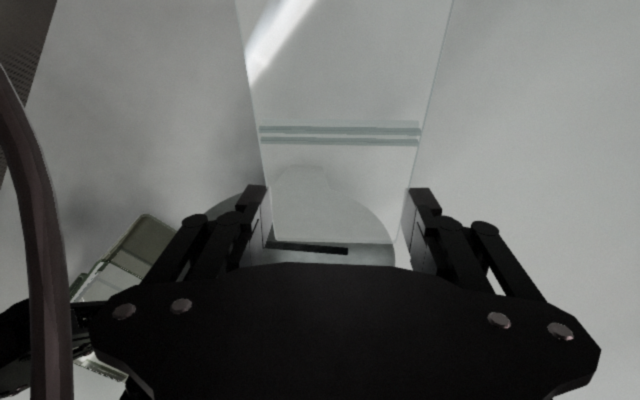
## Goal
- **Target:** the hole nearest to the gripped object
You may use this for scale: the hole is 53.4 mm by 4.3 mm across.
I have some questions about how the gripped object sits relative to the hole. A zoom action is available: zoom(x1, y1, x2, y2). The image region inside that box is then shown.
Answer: zoom(120, 0, 510, 390)
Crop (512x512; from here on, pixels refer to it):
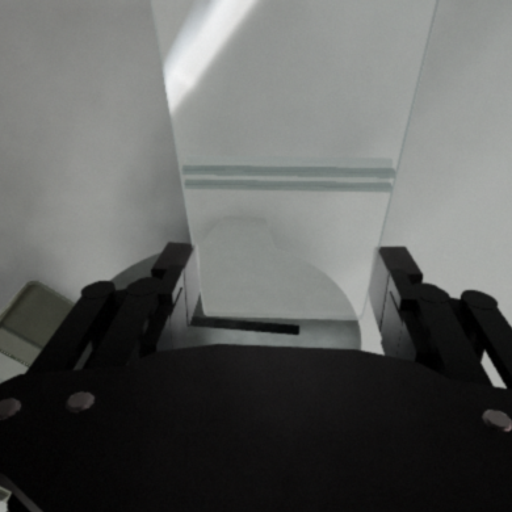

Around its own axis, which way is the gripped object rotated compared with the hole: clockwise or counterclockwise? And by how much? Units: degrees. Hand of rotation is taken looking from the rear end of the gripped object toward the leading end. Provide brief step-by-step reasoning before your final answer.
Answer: Across its leading end, its midline runs from (205, 314) to (361, 318)
Matched to the hole, that would run from (206, 310) to (361, 322)
So it's rolled about 4° counterclockwise
So: counterclockwise, 4°

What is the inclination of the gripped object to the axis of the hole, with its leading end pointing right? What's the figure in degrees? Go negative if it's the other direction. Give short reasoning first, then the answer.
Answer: Leading end at (282, 316)
50 mm back along its center line: (286, 191)
If it were straight, that would be at (289, 177)
The difference has a component of 4.4 px left
At about 4.01 px/mm, that's 4.4 / 4.01 = 1.1 mm
Its rear end leans asin(1.1 / 50) = 1° that way, so its leading end points right
So: +1

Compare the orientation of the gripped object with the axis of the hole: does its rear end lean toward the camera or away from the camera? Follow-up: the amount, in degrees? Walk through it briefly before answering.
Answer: If it were straight, the gripped object would be seen about 45° from end-on
It's seen about 37° from end-on
Its rear end leans 45 - 37 = 8° toward the camera, so its leading end points away from the camera
So: toward, 8°
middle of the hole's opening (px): (217, 323)
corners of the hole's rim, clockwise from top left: (139, 312), (299, 325), (299, 335), (135, 321)
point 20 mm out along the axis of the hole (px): (213, 276)
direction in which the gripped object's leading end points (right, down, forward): [0.01, 0.70, 0.72]
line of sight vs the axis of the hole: 44°
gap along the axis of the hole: 2.5 mm
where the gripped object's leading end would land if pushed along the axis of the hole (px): (282, 322)
